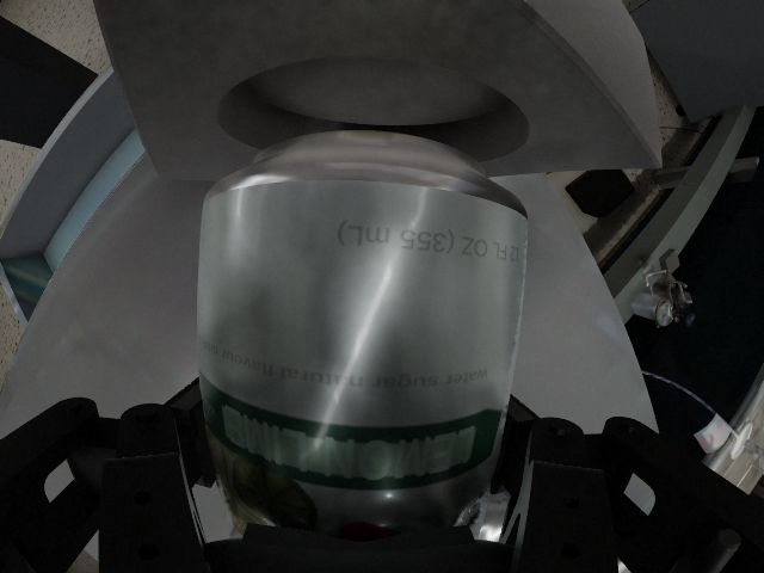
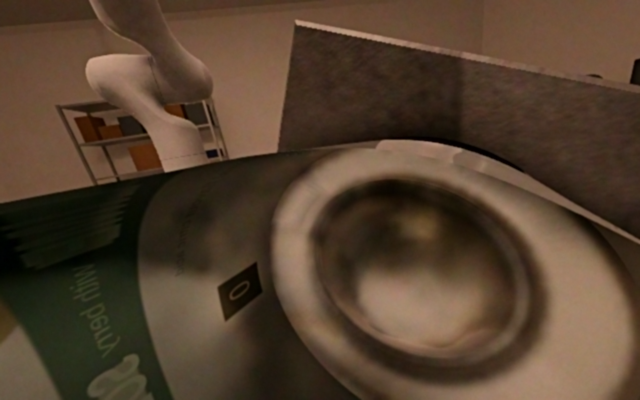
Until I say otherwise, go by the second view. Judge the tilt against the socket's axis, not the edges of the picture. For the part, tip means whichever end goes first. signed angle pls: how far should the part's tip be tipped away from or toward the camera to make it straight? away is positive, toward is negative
-5°
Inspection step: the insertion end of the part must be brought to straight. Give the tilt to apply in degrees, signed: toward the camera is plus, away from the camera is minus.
5°
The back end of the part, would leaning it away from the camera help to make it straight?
Yes
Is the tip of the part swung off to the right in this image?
Yes.
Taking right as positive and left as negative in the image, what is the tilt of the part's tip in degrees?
2°
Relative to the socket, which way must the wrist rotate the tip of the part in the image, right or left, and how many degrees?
Left, 2 degrees
